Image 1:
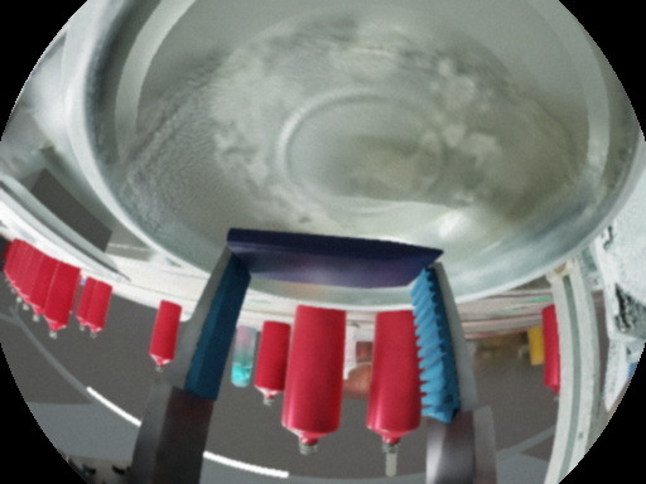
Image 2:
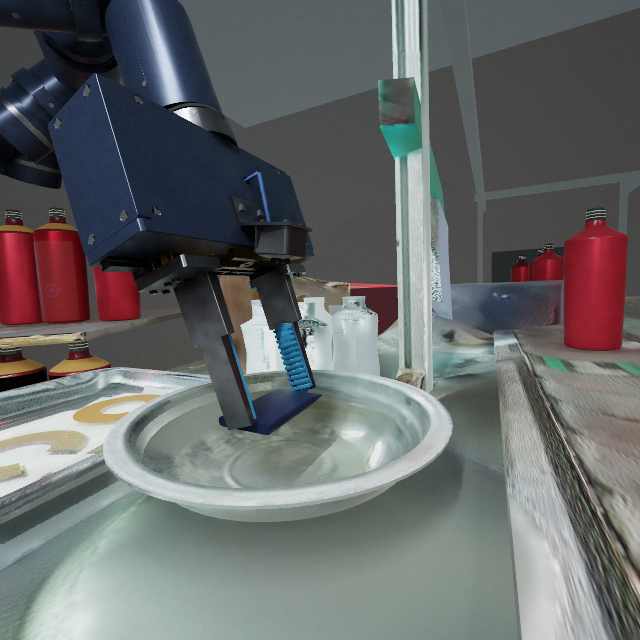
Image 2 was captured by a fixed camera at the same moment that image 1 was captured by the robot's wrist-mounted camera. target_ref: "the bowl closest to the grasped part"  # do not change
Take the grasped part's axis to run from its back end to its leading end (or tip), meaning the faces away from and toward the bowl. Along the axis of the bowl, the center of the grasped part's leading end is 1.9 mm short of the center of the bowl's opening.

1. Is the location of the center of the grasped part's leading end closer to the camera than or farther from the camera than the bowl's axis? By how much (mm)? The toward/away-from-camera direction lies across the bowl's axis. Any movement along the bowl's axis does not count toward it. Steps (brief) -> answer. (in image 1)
Image 1: leading end at (325, 256), bowl at (363, 257)
Image 2: leading end at (272, 412), bowl at (287, 409)
Let g be the gap along the axis, d the offset away from image 1's camera, and s the offset to the right in image 1
s ≈ -13.6 mm
In image 1 it looks 0.0 mm out along the axis: 0.91 g + 0.41 d + 0.04 s = 0.0
In image 2 it looks -9.3 mm across the axis (right is positive): 0.87 d + 0.49 s = -9.3
Solving: g = 2.0 mm, d = -3.0 mm
Answer: Closer, 3.0 mm
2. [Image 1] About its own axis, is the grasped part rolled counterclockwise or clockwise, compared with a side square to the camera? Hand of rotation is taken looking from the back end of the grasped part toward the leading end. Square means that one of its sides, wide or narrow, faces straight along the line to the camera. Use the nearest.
Counterclockwise
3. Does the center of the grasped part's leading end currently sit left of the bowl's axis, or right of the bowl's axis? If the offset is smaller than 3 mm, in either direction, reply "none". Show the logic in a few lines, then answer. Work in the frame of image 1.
Leading end at (325, 256), bowl at (363, 257)
Gap along the axis ≈ 1.9 mm
Pushed straight in, it lands at (325, 251)
Its miss has a component of 38.1 px left
Scale that way ≈ 2.8 px/mm
Offset = 38.1 / 2.8 = 13.6 mm
Answer: Left
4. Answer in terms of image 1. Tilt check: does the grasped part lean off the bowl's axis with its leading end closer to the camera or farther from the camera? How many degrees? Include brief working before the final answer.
Leading end at (325, 256)
10 mm back along its center line: (322, 284)
If it were straight, that would be at (322, 283)
The difference has a component of 0.1 px farther from the camera
At about 0.9 px/mm, that's 0.1 / 0.9 = 0.1 mm
Its back end leans asin(0.1 / 10) = 1° that way, so its leading end points closer to the camera
Answer: Closer, 1°
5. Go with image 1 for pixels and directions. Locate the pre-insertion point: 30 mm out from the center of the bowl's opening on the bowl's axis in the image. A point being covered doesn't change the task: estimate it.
(360, 341)
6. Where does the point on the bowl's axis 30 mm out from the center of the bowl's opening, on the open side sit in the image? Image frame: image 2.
(285, 364)
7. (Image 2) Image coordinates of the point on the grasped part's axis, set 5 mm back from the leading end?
(272, 405)
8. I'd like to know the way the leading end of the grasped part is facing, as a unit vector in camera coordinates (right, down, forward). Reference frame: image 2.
[0.03, 0.99, 0.10]
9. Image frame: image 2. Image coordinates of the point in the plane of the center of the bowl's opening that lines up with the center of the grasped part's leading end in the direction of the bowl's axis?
(272, 415)
